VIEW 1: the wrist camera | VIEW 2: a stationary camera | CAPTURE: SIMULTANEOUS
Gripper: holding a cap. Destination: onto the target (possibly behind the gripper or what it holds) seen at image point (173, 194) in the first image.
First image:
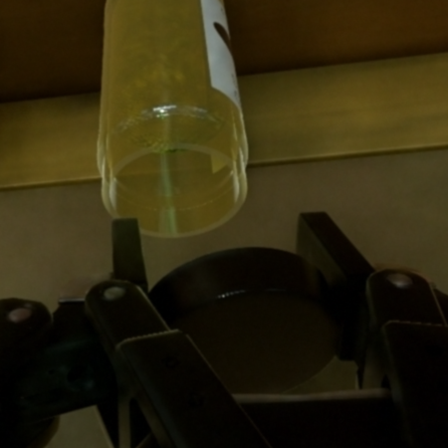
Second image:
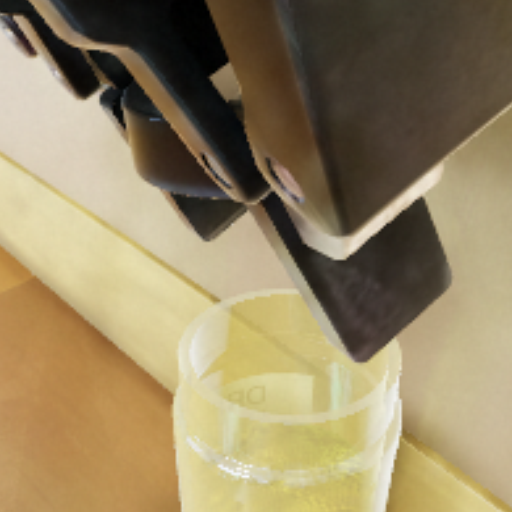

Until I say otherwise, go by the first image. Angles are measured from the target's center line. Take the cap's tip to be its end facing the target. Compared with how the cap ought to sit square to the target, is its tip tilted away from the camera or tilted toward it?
Away from the camera
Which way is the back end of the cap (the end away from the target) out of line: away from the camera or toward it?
Toward it
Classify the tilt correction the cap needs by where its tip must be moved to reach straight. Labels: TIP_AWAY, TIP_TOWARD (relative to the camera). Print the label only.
TIP_TOWARD
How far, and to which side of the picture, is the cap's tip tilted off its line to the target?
6° to the left
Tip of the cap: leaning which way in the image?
Left
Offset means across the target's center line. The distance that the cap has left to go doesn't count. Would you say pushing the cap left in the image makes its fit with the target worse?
No
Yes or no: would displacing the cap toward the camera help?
Yes
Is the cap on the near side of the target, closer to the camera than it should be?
No
